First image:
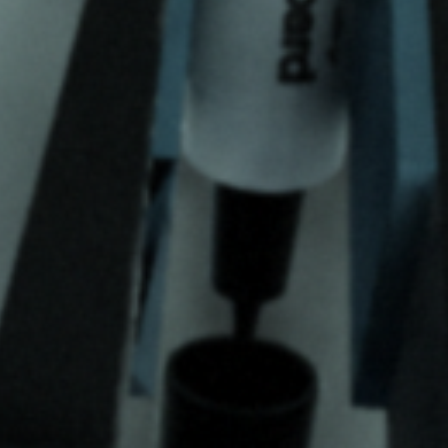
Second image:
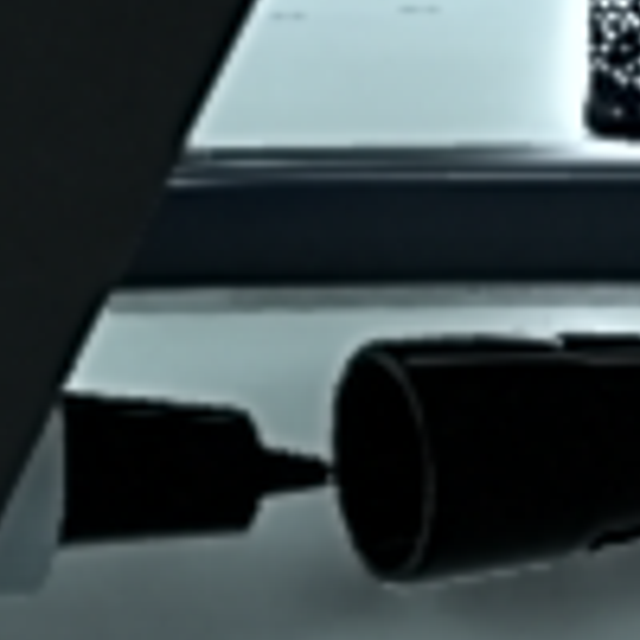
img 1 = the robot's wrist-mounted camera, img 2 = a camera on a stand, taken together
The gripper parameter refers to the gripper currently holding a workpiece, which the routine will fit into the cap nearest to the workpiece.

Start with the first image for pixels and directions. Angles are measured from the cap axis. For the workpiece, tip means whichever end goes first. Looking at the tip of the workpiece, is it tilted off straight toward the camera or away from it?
Away
